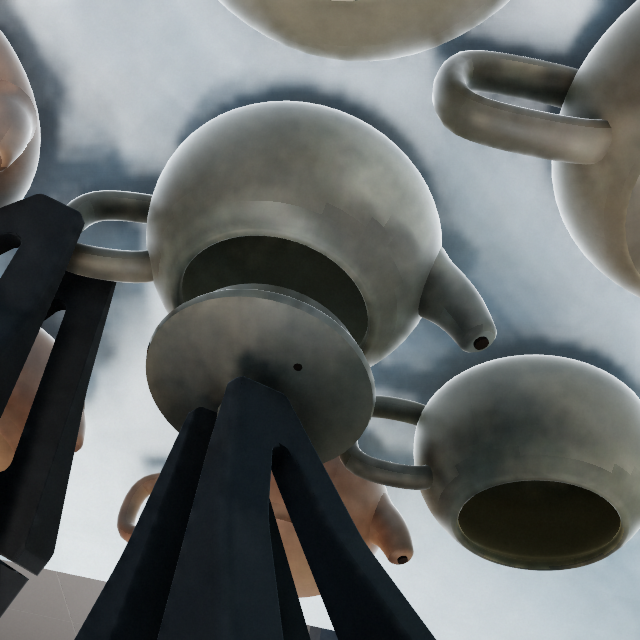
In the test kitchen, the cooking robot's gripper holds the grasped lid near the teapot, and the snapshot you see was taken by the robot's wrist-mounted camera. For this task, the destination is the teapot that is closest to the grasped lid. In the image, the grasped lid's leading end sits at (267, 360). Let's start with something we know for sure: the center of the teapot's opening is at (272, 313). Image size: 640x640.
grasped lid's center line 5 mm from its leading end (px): (263, 374)
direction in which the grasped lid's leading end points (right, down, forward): [0.15, -0.59, 0.79]
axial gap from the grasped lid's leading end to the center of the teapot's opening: 11.4 mm
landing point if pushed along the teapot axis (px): (277, 326)
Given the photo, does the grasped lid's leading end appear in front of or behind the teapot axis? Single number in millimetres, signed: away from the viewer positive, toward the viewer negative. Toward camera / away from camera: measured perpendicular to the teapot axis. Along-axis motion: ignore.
+3.7
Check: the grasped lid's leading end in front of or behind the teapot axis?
behind
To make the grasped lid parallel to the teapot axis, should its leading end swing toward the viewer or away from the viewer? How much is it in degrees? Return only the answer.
toward, 6°
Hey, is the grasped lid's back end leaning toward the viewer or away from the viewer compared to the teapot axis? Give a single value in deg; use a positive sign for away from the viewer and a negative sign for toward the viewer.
-6
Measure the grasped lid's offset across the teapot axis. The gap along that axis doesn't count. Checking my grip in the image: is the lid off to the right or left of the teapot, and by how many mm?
Right, 2.2 mm
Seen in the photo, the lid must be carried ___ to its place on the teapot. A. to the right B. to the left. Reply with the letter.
B
